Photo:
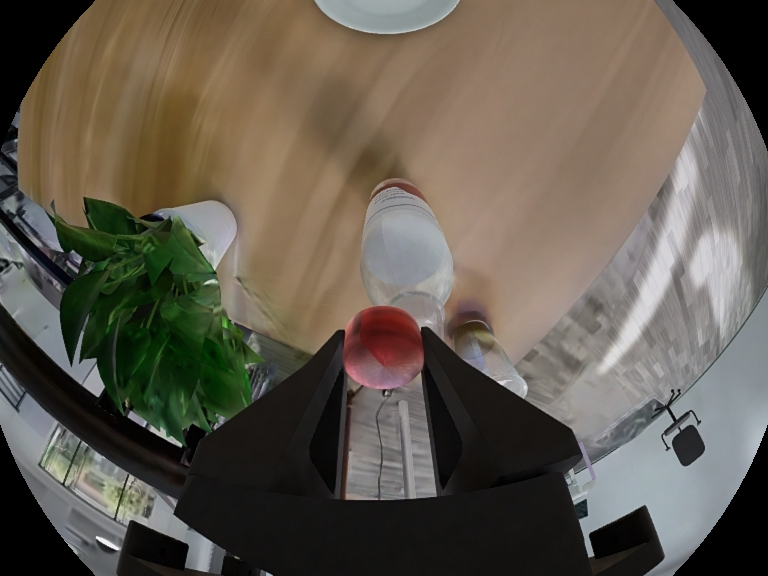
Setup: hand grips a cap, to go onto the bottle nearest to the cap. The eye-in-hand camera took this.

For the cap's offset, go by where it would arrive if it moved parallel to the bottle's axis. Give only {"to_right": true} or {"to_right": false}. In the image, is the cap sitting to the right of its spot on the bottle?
{"to_right": false}

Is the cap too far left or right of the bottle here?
left

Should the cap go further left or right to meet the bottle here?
right

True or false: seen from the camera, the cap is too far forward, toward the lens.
True

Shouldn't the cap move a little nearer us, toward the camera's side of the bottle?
No

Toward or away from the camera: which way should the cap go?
Away from the camera
